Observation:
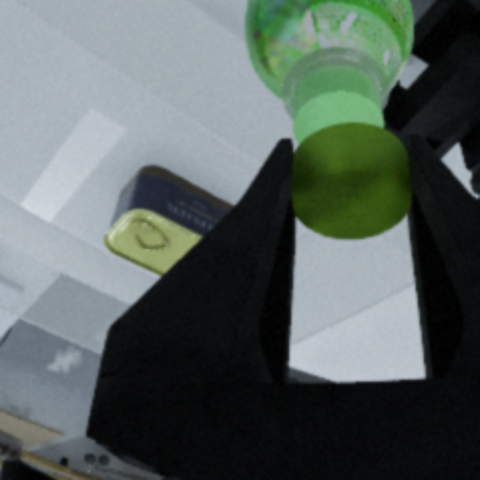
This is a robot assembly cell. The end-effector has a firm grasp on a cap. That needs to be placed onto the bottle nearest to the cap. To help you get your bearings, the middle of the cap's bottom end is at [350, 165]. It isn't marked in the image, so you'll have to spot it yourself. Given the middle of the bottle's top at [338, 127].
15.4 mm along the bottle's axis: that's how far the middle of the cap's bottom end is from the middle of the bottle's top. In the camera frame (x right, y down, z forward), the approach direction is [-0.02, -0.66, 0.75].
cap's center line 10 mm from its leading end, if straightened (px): [352, 194]
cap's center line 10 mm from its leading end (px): [352, 195]
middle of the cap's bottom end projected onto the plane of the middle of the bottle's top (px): [346, 126]
